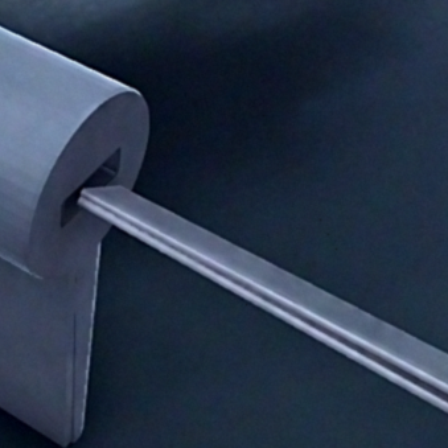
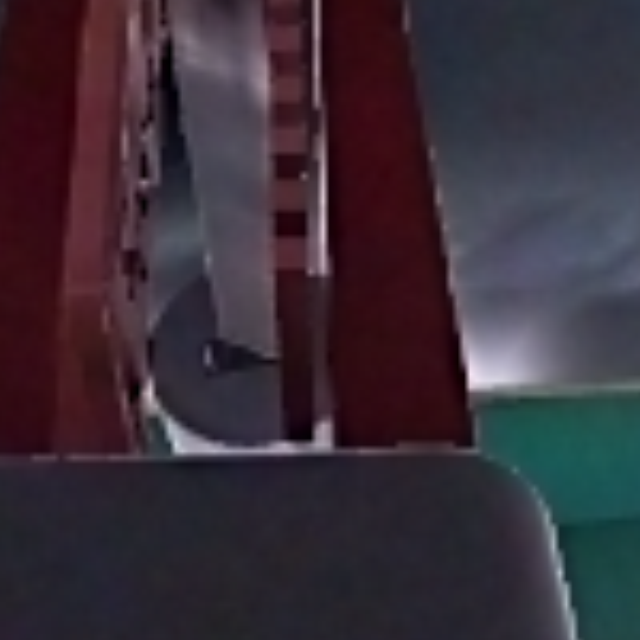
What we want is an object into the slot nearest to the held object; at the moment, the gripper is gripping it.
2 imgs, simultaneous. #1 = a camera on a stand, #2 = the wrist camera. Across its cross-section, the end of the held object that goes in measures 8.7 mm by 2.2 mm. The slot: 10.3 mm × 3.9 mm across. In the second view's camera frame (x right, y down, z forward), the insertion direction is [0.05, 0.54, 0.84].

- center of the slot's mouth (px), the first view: (91, 187)
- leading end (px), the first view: (99, 194)
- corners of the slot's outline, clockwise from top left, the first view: (64, 201), (117, 150), (116, 174), (63, 225)
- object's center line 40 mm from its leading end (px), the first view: (421, 369)
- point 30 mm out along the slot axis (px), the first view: (327, 309)
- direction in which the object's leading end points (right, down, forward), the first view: [-0.71, -0.48, 0.52]
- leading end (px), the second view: (258, 343)
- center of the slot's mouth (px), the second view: (254, 350)
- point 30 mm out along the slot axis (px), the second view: (215, 190)
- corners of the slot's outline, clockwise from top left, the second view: (205, 344), (298, 326), (304, 356), (210, 374)
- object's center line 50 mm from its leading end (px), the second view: (232, 57)
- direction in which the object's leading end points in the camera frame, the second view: [-0.03, 0.51, 0.86]
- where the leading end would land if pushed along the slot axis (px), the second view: (259, 350)
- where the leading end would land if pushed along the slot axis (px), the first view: (88, 189)
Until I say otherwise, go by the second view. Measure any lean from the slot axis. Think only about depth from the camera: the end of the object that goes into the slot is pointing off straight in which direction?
Away from the camera
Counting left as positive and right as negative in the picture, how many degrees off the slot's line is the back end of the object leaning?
-4°
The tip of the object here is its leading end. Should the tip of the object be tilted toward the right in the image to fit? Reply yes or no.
yes
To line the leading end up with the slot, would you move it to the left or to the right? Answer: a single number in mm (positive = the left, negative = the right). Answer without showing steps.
1
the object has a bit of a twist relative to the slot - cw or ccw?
cw
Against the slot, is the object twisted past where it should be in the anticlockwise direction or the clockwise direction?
clockwise
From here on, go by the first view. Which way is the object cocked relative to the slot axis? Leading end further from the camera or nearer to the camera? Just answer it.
further
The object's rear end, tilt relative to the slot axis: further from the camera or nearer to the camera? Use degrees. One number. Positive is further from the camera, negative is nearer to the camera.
-5
